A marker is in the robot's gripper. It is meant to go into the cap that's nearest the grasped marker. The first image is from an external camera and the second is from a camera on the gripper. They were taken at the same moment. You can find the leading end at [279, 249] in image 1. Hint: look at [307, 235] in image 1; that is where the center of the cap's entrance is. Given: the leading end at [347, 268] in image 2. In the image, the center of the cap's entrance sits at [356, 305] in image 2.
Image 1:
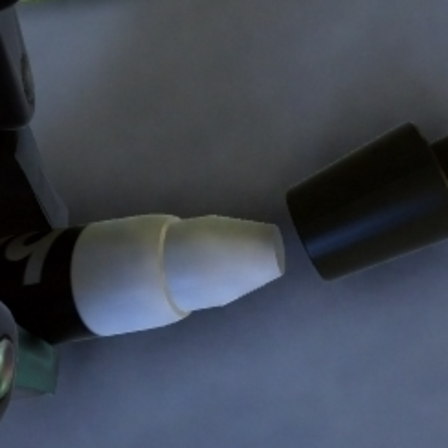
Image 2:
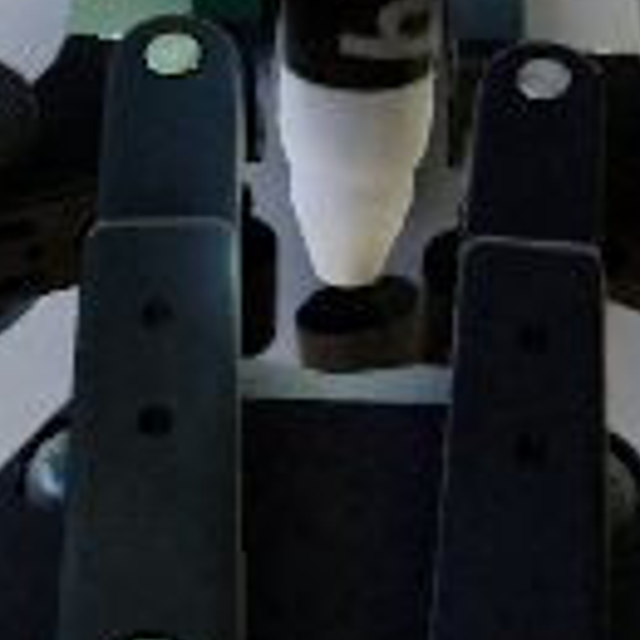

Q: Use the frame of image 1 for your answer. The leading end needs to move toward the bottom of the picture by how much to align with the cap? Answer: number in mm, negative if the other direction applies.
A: -0.2
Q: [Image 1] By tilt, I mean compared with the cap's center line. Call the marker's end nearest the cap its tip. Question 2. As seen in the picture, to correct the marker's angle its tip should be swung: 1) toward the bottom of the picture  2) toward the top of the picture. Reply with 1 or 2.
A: 2
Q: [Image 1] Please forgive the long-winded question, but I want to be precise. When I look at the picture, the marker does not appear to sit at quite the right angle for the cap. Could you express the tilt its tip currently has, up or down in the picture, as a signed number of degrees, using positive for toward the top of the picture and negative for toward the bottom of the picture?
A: -16°
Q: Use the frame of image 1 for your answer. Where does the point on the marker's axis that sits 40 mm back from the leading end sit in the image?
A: [34, 289]
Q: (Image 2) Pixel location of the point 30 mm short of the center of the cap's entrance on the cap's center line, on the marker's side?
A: [305, 78]
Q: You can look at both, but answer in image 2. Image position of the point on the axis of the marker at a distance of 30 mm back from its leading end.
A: [358, 45]
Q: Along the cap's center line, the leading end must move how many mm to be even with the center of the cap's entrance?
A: 5.0 mm
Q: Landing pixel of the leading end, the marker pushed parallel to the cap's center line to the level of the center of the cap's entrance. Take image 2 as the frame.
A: [355, 305]
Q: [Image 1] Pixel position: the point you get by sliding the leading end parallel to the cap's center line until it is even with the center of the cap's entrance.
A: [307, 236]
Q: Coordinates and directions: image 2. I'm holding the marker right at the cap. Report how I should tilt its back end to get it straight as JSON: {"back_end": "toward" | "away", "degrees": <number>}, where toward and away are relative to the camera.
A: {"back_end": "away", "degrees": 8}
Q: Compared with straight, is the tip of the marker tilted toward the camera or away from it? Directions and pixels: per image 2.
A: The tip is tilted 8° away from the camera.
